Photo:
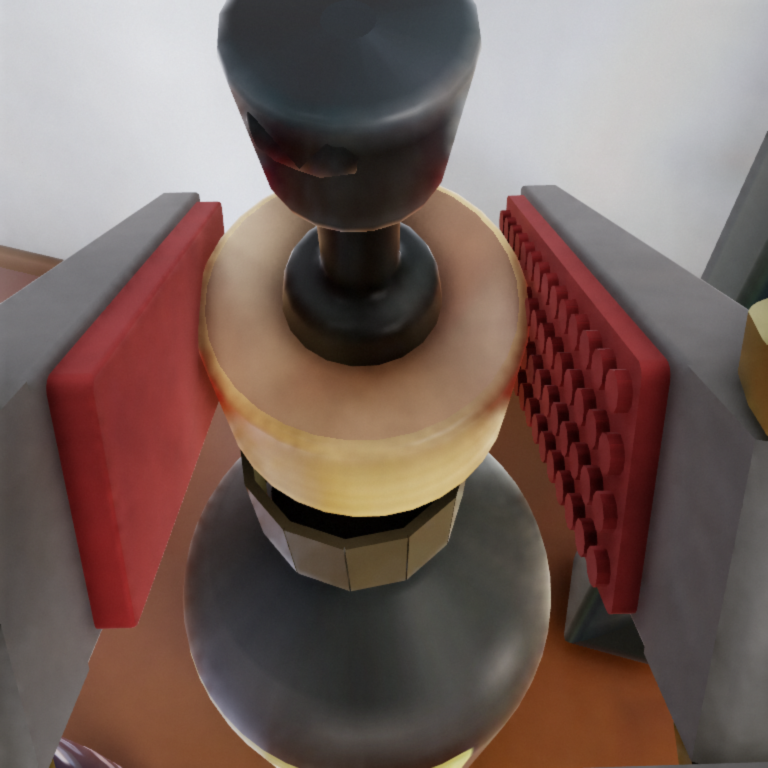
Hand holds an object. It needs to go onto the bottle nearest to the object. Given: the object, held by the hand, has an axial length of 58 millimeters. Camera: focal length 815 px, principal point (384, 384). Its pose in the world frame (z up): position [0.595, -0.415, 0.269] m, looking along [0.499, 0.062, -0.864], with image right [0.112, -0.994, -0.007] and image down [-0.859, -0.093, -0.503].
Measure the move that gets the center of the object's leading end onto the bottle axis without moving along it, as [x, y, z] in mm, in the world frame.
[-5.5, 1.1, 0.0]
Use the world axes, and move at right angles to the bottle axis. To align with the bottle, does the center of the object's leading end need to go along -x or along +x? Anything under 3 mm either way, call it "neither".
-x
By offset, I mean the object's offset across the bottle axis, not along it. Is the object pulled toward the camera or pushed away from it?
pushed
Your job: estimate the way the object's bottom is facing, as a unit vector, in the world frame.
[0.06, 0.01, -1.00]
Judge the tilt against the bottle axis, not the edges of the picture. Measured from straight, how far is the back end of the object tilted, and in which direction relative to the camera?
4°, toward the camera
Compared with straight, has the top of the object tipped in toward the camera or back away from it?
It has tipped 4 degrees in toward the camera.
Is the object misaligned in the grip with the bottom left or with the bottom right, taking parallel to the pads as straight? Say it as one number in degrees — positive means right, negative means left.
0
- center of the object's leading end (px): (366, 385)
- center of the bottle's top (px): (354, 436)
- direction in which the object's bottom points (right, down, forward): [0.00, 0.45, 0.89]
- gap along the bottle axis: 4.5 mm
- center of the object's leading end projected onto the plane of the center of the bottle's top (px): (367, 401)
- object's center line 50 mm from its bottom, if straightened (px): (351, 76)
